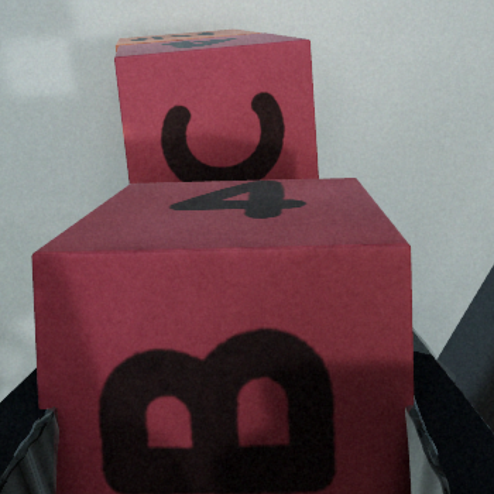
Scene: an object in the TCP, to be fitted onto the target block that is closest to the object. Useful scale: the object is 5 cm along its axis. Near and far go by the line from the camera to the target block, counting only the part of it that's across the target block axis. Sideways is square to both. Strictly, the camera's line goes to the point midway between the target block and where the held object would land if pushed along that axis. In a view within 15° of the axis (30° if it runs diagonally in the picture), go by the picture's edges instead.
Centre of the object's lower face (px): (246, 292)
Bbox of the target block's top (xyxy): [112, 38, 322, 252]
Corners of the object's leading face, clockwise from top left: (129, 182), (357, 177), (362, 401), (138, 405)
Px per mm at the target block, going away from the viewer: 3.7
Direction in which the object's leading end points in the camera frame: [0.02, -0.04, 1.00]
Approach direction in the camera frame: [-0.23, -0.15, 0.96]
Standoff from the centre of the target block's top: 26.0 mm
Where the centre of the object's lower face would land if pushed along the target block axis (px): (227, 246)
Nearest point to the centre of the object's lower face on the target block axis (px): (244, 171)
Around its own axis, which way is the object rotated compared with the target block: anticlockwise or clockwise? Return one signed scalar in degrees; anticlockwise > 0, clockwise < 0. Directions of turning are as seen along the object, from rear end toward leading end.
-3
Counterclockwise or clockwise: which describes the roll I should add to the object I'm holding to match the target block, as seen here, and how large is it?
Counterclockwise, 3°.
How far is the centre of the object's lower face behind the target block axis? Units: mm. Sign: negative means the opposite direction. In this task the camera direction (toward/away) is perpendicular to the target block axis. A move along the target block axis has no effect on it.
25.0
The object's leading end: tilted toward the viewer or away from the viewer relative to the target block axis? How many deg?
Away, 12°
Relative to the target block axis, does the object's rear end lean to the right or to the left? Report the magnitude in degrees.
Left, 10°
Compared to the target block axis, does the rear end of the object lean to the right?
No
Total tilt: 16°
